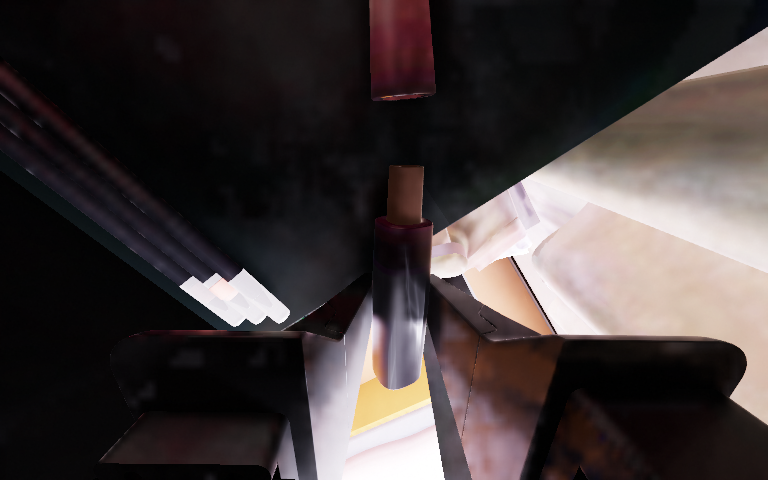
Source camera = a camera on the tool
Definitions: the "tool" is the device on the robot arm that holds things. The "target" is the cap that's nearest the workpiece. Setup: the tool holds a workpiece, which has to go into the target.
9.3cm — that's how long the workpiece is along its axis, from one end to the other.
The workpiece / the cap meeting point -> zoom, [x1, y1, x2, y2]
[270, 30, 530, 290]
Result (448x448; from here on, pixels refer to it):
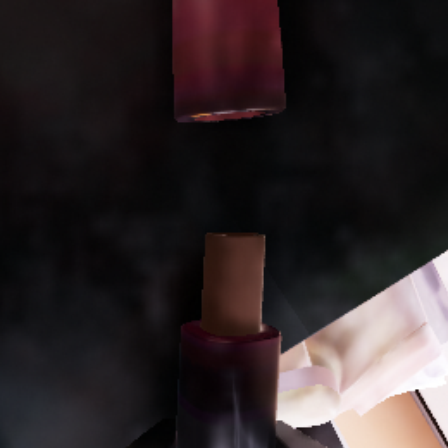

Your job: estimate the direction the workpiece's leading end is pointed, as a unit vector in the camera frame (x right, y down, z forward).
[0.02, -0.93, -0.36]

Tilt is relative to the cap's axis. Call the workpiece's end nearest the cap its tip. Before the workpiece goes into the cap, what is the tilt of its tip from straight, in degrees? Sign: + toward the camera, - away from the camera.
-5°

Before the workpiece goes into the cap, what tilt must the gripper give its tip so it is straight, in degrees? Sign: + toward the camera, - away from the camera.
+5°

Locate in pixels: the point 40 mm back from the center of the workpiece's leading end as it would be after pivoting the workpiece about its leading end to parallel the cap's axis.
(242, 408)

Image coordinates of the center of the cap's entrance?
(229, 116)

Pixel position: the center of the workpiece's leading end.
(235, 233)

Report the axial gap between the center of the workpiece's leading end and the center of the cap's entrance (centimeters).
1.99 cm

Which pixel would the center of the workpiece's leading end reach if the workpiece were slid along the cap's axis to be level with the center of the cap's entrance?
(230, 116)

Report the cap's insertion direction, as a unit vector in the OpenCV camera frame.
[-0.08, -0.90, -0.42]

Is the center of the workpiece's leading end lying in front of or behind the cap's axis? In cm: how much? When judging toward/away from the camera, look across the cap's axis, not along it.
Hard to tell from this view: somewhere between 0.20 cm in front and 1.20 cm behind. A closer look or another angle would help.

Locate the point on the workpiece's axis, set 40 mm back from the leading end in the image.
(226, 415)
